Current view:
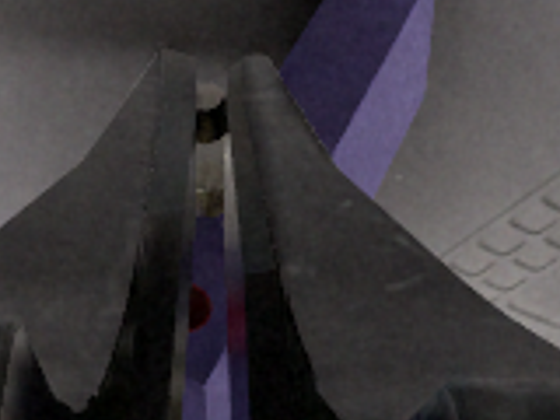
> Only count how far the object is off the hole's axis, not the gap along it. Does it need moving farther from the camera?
No.

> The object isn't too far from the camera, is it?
Yes, it is.

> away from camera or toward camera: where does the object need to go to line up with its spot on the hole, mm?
toward camera, 5.1 mm

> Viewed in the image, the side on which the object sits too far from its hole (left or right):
Right
